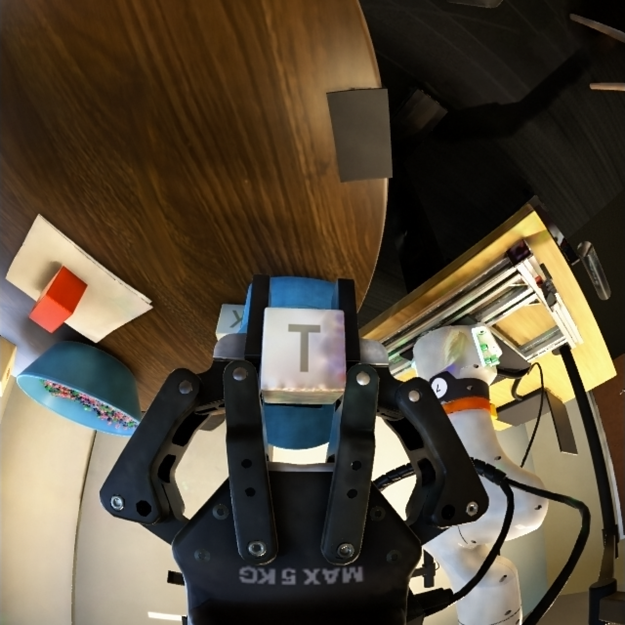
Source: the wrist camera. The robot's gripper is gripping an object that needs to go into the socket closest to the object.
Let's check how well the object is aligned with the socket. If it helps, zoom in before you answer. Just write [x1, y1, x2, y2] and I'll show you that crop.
[240, 320, 380, 460]
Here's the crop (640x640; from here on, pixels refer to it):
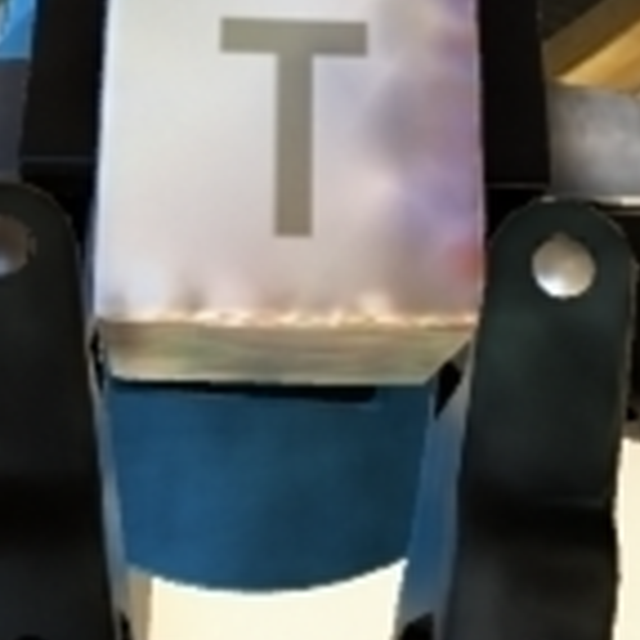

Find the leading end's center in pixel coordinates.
(270, 223)

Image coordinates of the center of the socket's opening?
(258, 256)

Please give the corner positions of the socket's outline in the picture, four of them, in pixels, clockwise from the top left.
(129, 100), (406, 122), (389, 410), (105, 391)

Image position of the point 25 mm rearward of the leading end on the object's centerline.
(285, 146)

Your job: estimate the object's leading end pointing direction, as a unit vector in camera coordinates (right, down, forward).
[-0.08, 0.41, 0.91]

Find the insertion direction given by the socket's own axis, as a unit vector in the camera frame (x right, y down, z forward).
[-0.08, 0.24, 0.97]

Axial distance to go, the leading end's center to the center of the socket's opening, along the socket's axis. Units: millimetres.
Can't tell exactly when looking along the axis: roughly 13 to 31 mm. A side view would help.

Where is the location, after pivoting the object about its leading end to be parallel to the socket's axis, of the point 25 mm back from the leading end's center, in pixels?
(283, 202)

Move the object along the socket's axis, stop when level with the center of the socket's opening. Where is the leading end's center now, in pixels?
(263, 236)

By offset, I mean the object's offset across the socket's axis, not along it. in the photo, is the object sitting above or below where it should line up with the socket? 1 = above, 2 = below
1

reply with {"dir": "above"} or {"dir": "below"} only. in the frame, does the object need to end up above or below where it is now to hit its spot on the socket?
{"dir": "below"}

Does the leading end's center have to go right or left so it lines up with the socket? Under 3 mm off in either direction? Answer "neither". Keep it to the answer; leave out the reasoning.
neither

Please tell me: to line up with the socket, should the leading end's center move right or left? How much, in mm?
left, 0.6 mm

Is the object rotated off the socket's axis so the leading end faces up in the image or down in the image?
down

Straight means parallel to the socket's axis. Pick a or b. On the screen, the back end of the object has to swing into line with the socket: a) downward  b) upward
a

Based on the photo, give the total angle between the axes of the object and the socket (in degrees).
10.2°
